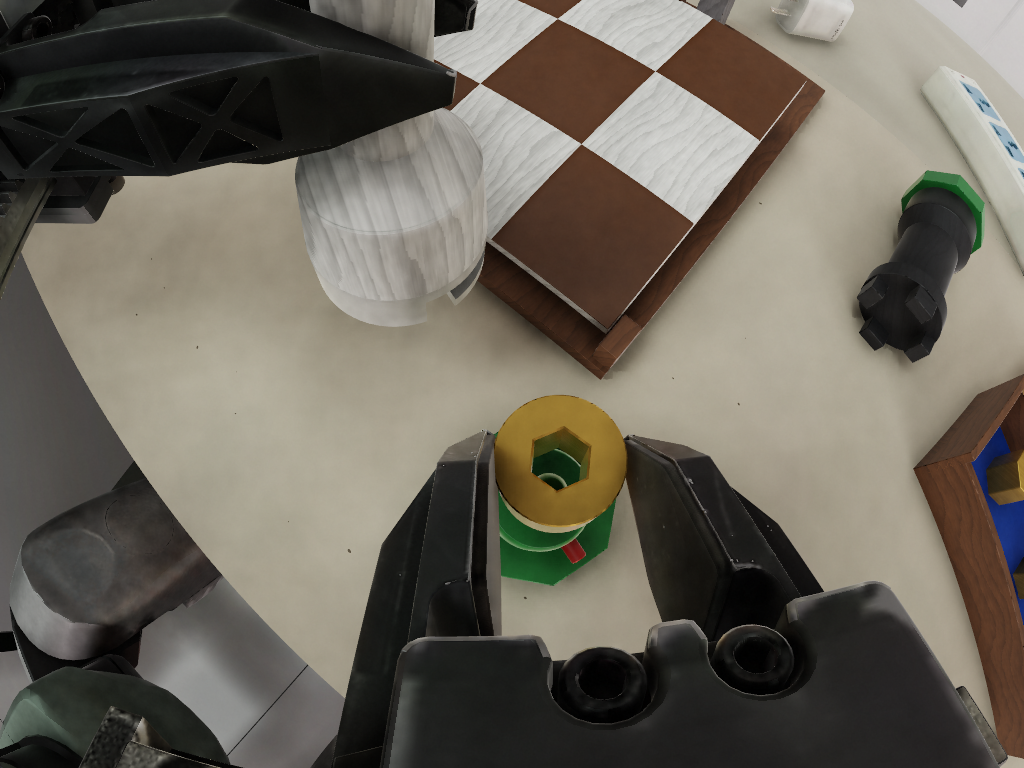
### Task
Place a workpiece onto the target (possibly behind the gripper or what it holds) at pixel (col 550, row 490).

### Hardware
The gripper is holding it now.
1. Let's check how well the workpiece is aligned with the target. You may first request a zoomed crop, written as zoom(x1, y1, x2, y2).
zoom(450, 360, 640, 550)
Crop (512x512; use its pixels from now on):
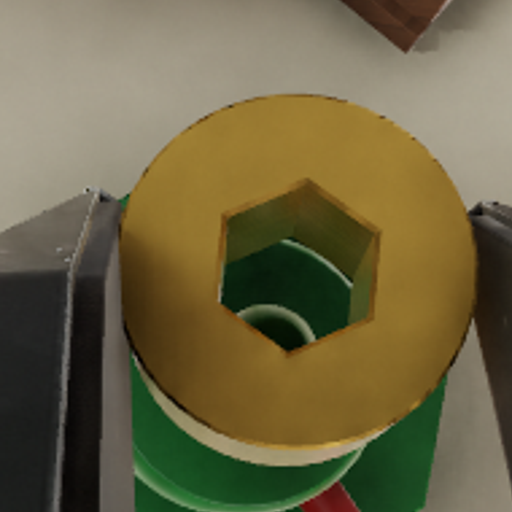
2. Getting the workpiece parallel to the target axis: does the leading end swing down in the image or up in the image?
up
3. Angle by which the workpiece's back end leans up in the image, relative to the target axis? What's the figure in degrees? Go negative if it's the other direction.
2
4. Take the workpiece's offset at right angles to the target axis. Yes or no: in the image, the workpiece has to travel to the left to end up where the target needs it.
Yes
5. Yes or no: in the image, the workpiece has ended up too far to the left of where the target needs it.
No
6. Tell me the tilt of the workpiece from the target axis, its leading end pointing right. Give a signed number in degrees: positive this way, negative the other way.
6
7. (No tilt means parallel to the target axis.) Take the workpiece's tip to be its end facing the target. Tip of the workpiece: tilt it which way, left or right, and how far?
6° to the left
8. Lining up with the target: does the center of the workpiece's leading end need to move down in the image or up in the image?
down
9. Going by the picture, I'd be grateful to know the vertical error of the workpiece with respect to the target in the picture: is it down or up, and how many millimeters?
Up, 3.4 mm
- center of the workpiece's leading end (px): [284, 309]
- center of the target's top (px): [271, 352]
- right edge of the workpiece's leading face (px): [440, 305]
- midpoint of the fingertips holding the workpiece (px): [284, 250]
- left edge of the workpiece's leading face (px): [126, 310]
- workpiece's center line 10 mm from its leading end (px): [291, 285]
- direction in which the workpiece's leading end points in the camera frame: [0.03, 0.35, 0.94]
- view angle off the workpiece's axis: 11°
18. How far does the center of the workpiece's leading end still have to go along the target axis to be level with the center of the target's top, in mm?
Hard to tell from nearly end-on: roughly 0 to 11 mm. A look from the side would help.
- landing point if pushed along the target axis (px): [280, 312]
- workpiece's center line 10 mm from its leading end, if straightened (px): [304, 291]
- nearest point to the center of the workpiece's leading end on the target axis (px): [276, 349]
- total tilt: 6°
